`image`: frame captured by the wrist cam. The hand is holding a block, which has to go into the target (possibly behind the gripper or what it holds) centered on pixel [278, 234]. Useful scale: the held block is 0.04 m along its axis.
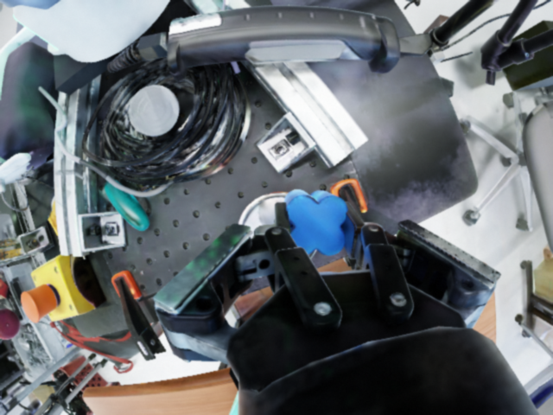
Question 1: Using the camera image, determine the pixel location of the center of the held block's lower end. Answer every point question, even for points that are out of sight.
(308, 214)
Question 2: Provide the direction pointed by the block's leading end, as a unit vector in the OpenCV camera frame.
[-0.01, -0.15, 0.99]
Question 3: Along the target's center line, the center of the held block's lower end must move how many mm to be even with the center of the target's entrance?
Unclear from nearly end-on: about 0 to 21 mm. A side view would settle it.
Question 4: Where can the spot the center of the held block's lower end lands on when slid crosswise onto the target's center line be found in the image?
(278, 236)
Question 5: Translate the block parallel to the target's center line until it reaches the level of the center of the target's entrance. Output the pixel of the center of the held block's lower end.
(307, 213)
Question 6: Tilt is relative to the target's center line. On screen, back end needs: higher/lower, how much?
Higher, 4°
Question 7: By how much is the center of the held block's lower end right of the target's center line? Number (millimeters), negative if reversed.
+22.4
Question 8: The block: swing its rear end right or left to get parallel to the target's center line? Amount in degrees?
Left, 2°
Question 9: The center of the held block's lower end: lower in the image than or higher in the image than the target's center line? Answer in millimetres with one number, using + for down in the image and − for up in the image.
-16.4
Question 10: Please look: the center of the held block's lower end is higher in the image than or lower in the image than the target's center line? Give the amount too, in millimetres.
Higher, 16.4 mm
